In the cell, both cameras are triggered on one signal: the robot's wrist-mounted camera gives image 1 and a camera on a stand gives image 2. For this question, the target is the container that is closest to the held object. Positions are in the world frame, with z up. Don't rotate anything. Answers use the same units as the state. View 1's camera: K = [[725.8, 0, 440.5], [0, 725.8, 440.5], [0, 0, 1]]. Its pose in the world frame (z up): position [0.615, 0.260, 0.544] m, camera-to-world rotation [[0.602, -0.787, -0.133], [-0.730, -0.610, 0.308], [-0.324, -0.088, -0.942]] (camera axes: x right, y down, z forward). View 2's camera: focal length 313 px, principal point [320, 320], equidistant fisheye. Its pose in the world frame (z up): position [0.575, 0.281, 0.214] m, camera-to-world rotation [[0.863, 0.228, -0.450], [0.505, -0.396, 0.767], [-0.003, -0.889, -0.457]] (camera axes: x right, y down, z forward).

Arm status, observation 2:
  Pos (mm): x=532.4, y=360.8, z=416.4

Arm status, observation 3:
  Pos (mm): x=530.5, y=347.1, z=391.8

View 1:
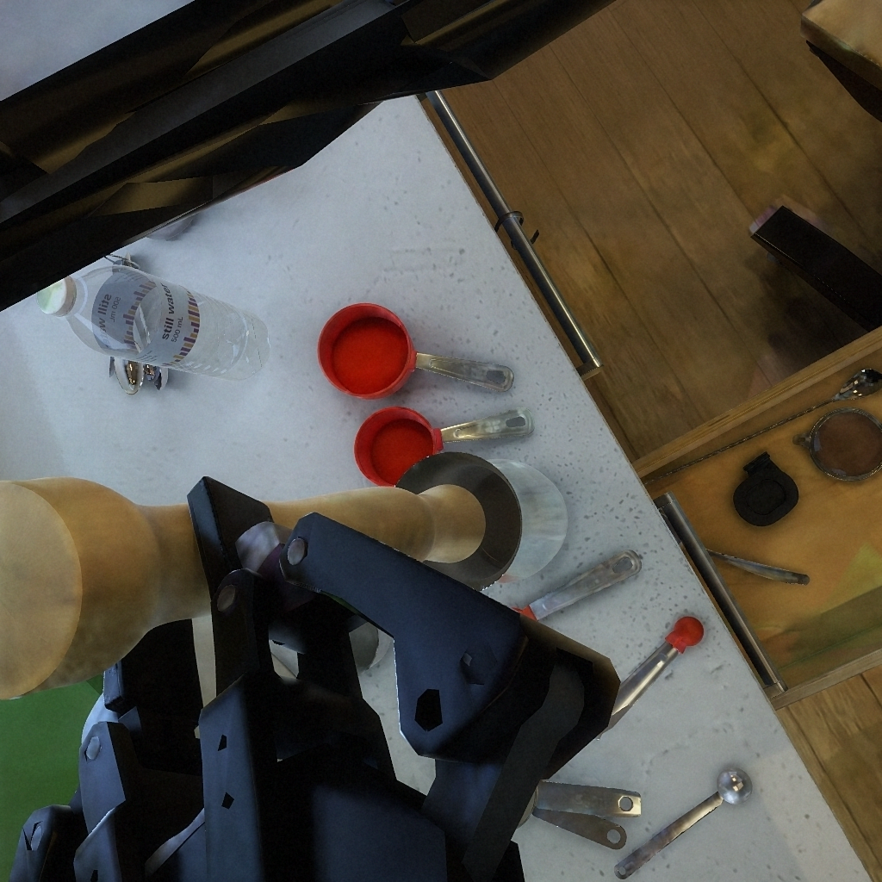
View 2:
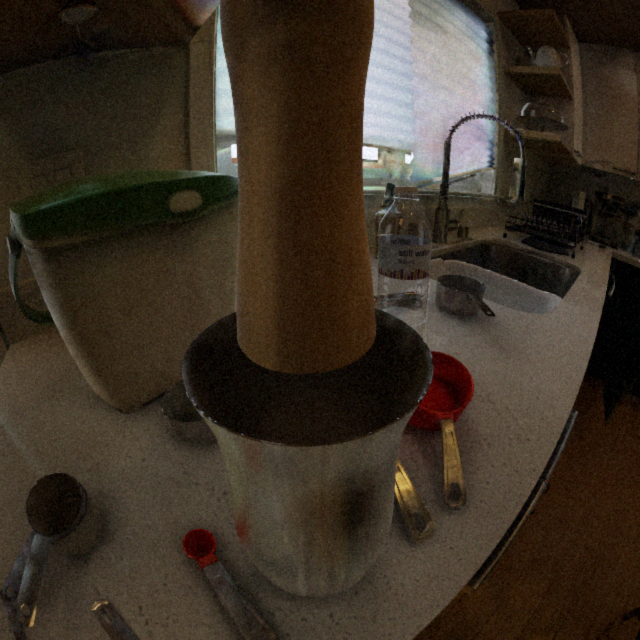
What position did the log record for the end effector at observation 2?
x=532.4, y=360.8, z=416.4
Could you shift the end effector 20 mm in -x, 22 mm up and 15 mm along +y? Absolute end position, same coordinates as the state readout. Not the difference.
x=510.5, y=362.1, z=413.8
